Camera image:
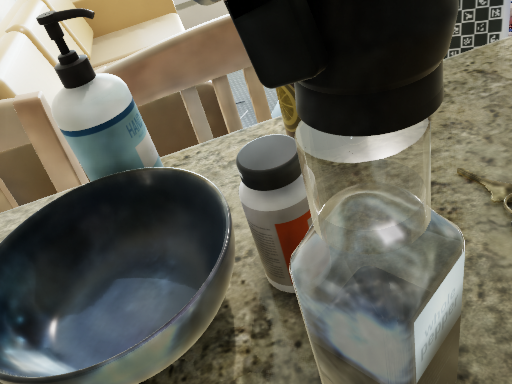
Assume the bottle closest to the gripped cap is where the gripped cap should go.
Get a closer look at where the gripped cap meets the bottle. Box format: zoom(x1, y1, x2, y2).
zoom(210, 0, 490, 280)
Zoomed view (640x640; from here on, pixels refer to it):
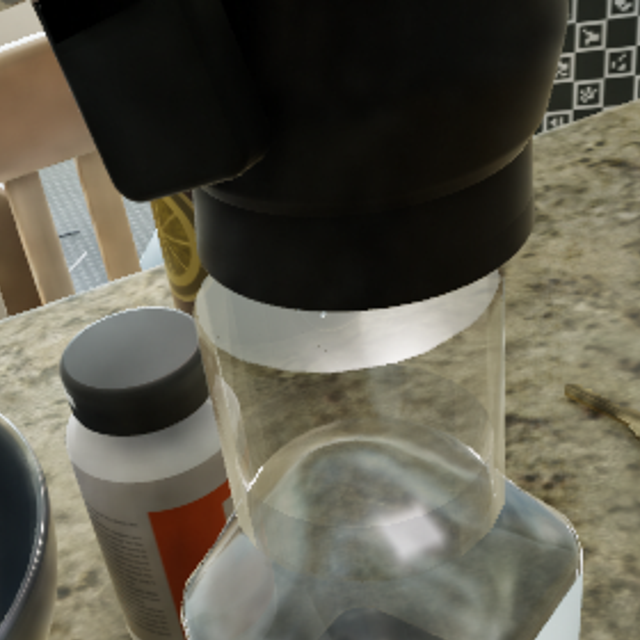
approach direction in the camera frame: [0.23, 0.76, 0.61]
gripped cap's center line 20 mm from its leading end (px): x=351, y=90

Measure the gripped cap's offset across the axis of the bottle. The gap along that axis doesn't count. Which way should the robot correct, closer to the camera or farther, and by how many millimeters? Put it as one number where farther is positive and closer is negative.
-7.5 mm

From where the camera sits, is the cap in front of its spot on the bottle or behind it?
behind
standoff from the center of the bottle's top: 4.9 mm
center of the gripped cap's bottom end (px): x=358, y=223
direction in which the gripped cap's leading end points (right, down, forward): [0.20, 0.77, 0.61]
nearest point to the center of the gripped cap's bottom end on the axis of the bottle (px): x=338, y=253
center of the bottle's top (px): x=341, y=282
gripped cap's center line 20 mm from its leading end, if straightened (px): x=346, y=92
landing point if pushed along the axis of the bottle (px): x=361, y=252

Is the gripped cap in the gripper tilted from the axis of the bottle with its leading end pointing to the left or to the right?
left

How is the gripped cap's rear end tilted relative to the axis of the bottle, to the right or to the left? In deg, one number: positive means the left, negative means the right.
-2
